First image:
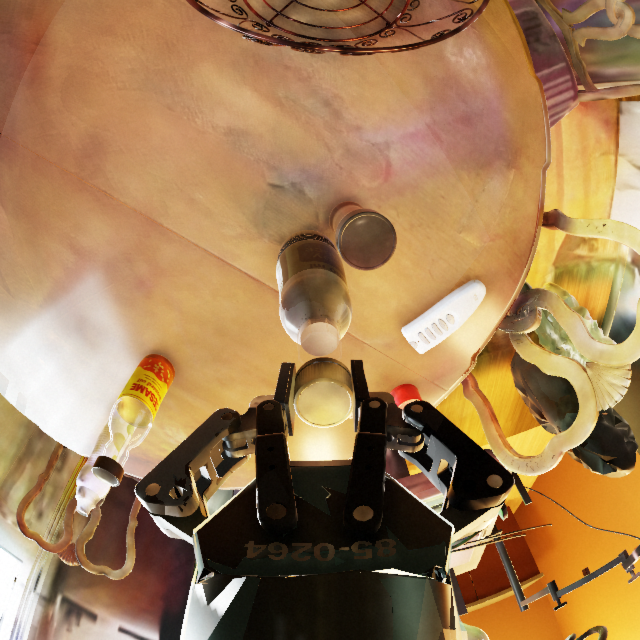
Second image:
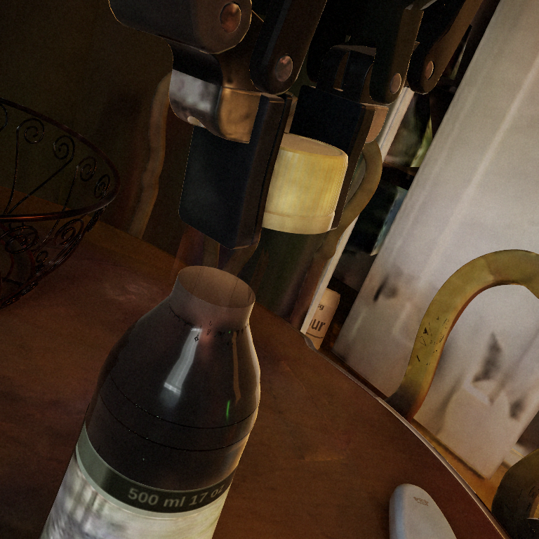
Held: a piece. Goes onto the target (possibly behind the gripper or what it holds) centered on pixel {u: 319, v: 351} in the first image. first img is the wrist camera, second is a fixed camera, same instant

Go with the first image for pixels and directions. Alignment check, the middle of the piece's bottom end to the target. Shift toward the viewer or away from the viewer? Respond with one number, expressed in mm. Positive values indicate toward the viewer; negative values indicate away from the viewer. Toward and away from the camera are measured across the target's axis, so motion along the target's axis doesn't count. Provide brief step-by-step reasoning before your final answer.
The first image: leading end at (323, 383), target at (319, 351)
The second image: leading end at (272, 211), target at (227, 241)
Let g be the gap along the axis, d the offset away from the first image's camera, and s the offset to the right in the first image
s ≈ -0.2 mm
In the first image it looks 18.1 mm out along the axis: 0.55 g + 0.83 d = 18.1
In the second image it looks 11.8 mm out along the axis: 0.93 g - 0.21 d + 0.29 s = 11.8
Solving: g = 15.4 mm, d = 11.6 mm
Final answer: 11.6
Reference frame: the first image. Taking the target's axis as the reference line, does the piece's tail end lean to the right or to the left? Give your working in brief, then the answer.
Leading end at (323, 383)
20 mm back along its center line: (324, 404)
If it were straight, that would be at (326, 407)
The difference has a component of 1.8 px to the left
At about 1.95 px/mm, that's 1.8 / 1.95 = 0.9 mm
Its tail end leans asin(0.9 / 20) = 3° that way, so its leading end points to the right
Final answer: Left
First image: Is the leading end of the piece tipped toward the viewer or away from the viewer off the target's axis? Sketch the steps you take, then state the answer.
If it were straight, the piece would be seen about 39° from end-on
It's seen about 32° from end-on
Its tail end leans 39 - 32 = 7° toward the viewer, so its leading end points away from the viewer
Final answer: Away
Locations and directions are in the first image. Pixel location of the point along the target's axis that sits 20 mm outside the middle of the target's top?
(322, 372)
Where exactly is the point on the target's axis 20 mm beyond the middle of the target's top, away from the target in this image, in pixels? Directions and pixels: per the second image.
(249, 179)
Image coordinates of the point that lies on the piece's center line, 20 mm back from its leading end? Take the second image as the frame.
(289, 140)
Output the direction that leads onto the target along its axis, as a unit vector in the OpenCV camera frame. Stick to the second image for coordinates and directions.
[-0.34, 0.86, 0.38]
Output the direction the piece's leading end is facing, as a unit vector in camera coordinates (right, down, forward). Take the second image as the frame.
[-0.22, 0.91, 0.36]
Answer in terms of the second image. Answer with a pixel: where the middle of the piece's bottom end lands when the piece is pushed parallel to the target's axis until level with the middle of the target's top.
(254, 259)
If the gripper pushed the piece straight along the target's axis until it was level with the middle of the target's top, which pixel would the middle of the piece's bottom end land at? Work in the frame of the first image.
(321, 367)
